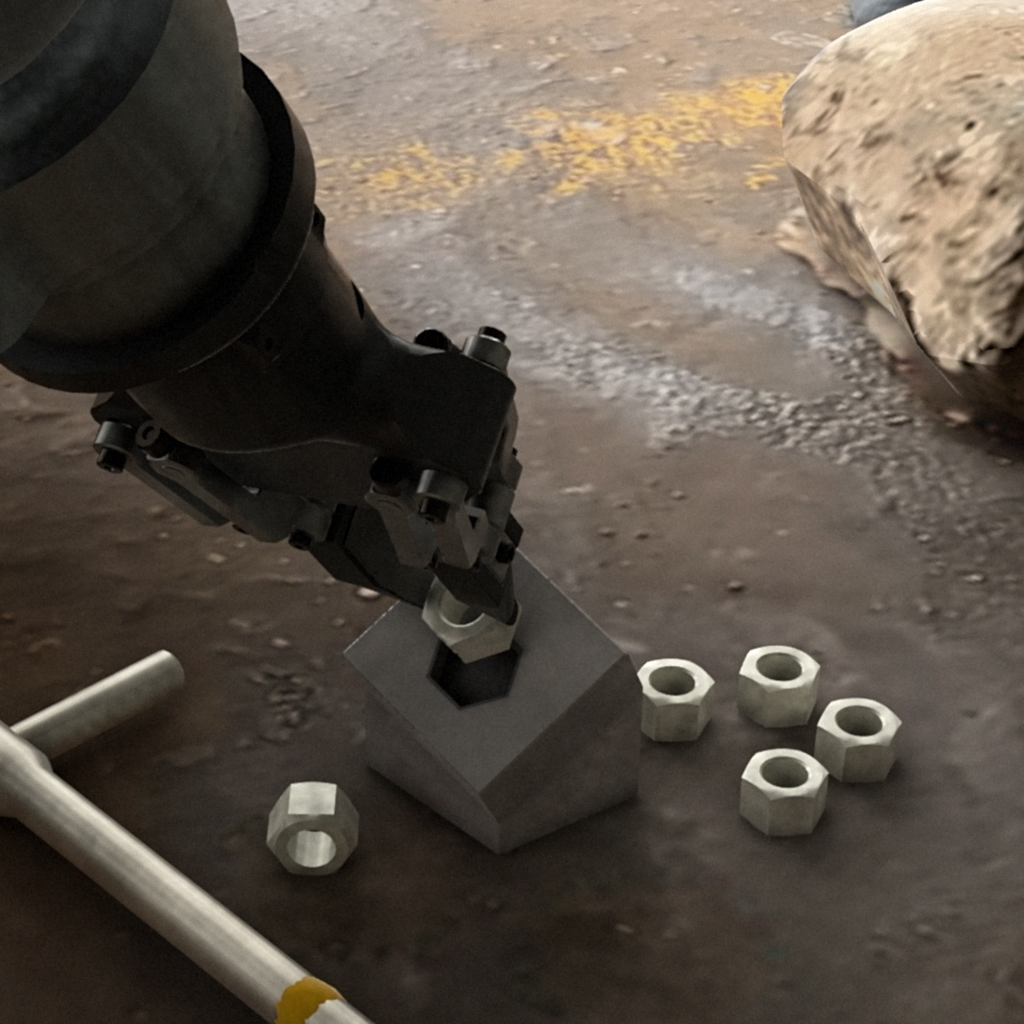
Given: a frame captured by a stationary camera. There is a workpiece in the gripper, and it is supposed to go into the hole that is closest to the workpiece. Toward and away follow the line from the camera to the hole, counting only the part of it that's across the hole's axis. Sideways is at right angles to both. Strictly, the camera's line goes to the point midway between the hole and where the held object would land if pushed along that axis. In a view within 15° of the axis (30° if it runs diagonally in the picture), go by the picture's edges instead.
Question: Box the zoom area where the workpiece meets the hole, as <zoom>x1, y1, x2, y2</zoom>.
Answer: <zoom>400, 510, 650, 760</zoom>
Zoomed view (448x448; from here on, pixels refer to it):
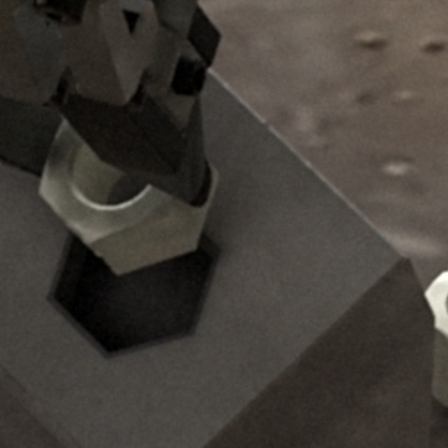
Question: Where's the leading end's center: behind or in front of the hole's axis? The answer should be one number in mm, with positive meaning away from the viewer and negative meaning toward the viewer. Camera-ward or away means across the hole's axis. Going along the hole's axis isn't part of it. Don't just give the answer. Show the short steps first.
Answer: Leading end at (146, 204), hole at (134, 274)
Gap along the axis ≈ 5.5 mm
Pushed straight in, it lands at (154, 218)
Its miss has a component of 38.0 px away from the viewer
Scale that way ≈ 6.64 px/mm
Offset = 38.0 / 6.64 = 5.7 mm
=> 5.7
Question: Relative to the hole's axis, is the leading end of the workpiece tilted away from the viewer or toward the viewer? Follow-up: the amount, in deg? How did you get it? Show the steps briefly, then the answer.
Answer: Leading end at (146, 204)
10 mm back along its center line: (123, 175)
If it were straight, that would be at (131, 178)
The difference has a component of 7.4 px away from the viewer
At about 6.72 px/mm, that's 7.4 / 6.72 = 1.1 mm
Its rear end leans asin(1.1 / 10) = 6° that way, so its leading end points toward the viewer
=> 6° toward
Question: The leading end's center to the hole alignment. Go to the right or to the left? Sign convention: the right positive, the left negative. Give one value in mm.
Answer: -6.5
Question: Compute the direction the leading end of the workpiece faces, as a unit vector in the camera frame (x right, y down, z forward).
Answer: [0.31, 0.42, 0.85]
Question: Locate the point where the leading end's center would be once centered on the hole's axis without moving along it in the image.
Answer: (125, 261)
